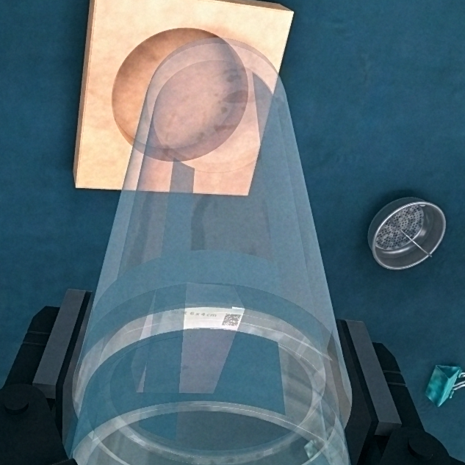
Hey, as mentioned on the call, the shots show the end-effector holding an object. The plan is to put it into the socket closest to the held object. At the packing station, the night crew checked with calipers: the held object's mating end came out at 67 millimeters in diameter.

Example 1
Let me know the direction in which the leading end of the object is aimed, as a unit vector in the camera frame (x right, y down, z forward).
[0.05, -0.55, 0.83]

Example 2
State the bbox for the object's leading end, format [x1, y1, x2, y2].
[147, 36, 284, 162]

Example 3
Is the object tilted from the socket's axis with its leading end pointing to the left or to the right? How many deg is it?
Right, 16°

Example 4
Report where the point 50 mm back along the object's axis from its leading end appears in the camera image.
[214, 156]

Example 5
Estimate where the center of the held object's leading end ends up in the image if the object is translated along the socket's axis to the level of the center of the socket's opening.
[209, 95]

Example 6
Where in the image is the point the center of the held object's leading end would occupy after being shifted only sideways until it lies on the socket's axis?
[186, 106]

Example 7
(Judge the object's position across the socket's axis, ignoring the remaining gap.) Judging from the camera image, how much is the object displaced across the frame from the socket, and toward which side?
14.2 mm toward the right

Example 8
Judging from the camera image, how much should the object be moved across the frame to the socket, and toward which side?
14.2 mm toward the left

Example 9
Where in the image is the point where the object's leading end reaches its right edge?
[284, 106]

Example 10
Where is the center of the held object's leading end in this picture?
[215, 103]

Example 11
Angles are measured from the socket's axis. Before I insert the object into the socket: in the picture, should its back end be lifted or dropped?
Lifted

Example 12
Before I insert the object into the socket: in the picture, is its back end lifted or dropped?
Dropped

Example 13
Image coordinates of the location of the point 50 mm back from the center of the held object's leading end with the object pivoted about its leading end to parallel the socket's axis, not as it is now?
[248, 145]

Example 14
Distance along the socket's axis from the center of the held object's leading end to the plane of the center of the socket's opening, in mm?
11.1 mm

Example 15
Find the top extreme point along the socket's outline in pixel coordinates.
[181, 27]
